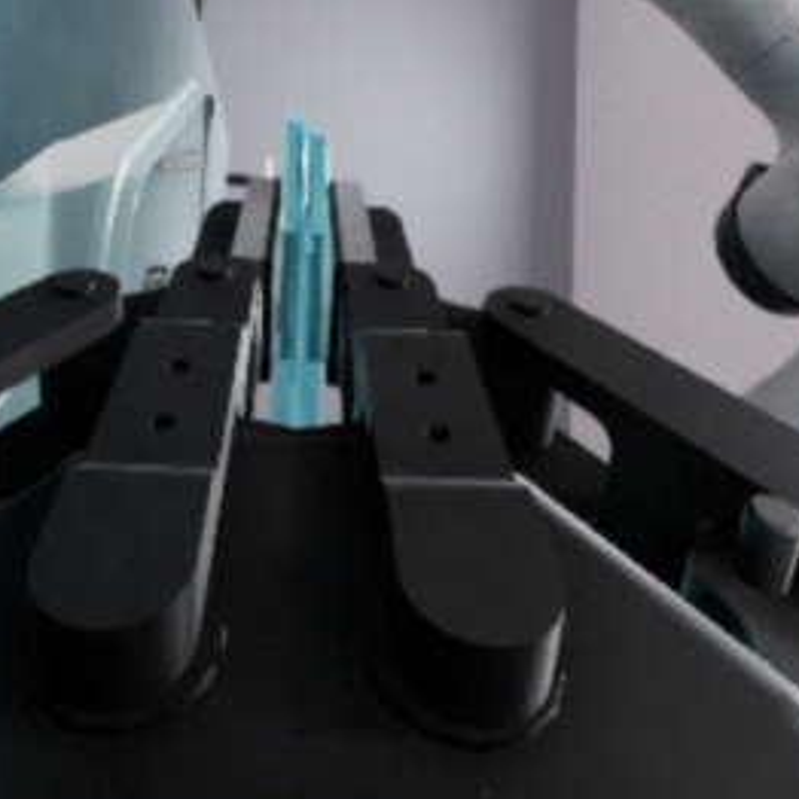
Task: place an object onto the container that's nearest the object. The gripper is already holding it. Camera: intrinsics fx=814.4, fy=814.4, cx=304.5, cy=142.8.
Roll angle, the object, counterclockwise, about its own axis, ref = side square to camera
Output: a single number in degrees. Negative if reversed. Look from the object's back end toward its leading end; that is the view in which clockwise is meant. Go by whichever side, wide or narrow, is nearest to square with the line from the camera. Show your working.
Across its leading end, its midline runs from [266, 534] to [283, 99]
Square to the camera, that would run from [265, 563] to [282, 106]
So it's rolled about 17° counterclockwise
Answer: +17

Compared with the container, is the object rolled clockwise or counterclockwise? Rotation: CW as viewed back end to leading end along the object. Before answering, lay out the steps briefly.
Across its leading end, its midline runs from [266, 534] to [283, 99]
Matched to the container, that would run from [266, 516] to [283, 102]
So it's rolled about 8° clockwise
Answer: clockwise

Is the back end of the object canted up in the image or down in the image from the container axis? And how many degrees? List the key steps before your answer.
Leading end at [274, 321]
10 mm back along its center line: [311, 322]
If it were straight, that would be at [311, 324]
The difference has a component of 1.6 px up in the image
At about 3.82 px/mm, that's 1.6 / 3.82 = 0.4 mm
Its back end leans asin(0.4 / 10) = 2° that way, so its leading end points down in the image
Answer: up, 2 degrees
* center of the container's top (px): [171, 316]
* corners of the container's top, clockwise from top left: [210, 80], [193, 374], [107, 710], [125, 193]
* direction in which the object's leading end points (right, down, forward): [-1.00, -0.04, -0.03]
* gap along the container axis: 28.0 mm
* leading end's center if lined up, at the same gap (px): [274, 324]
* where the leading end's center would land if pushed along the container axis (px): [169, 313]
